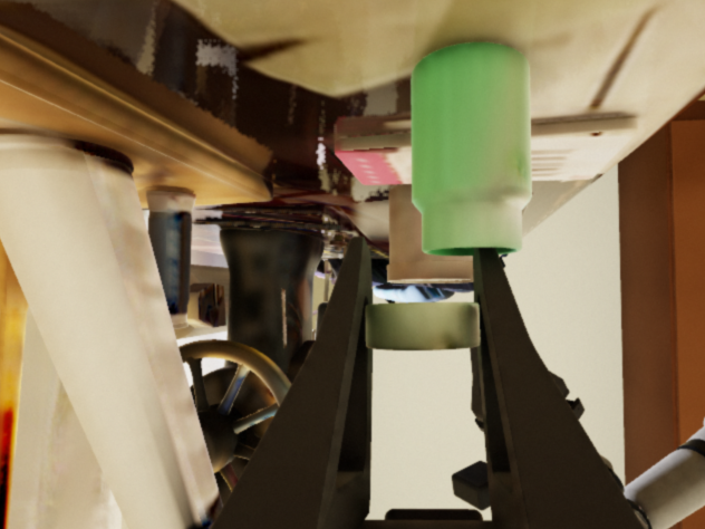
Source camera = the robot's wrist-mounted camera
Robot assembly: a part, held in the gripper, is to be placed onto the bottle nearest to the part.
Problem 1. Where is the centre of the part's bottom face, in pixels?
(421, 303)
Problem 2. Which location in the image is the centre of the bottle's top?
(471, 251)
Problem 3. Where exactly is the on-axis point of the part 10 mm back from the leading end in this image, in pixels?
(422, 342)
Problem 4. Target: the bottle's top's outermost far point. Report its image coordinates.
(468, 256)
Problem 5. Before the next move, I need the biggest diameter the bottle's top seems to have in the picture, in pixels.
100 px
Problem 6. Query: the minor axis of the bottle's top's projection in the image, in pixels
9 px
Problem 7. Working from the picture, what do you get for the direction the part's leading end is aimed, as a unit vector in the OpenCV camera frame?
[-0.02, -1.00, 0.08]
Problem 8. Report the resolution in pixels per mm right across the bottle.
4.0
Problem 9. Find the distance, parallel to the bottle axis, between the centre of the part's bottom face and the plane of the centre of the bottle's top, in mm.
13.1 mm
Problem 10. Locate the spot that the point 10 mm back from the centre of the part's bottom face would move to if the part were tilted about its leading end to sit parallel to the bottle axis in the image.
(422, 342)
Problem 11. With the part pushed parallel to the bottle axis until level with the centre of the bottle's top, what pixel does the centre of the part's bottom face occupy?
(421, 253)
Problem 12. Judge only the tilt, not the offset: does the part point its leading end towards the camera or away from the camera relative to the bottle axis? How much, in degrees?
away, 2.5 degrees
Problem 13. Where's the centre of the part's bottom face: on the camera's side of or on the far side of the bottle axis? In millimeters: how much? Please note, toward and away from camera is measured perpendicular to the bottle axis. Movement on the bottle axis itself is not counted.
Hard to tell from this view: probably between 4.0 mm to the camera's side and 8.0 mm to the far side. I'd look again from closer, or from another side.
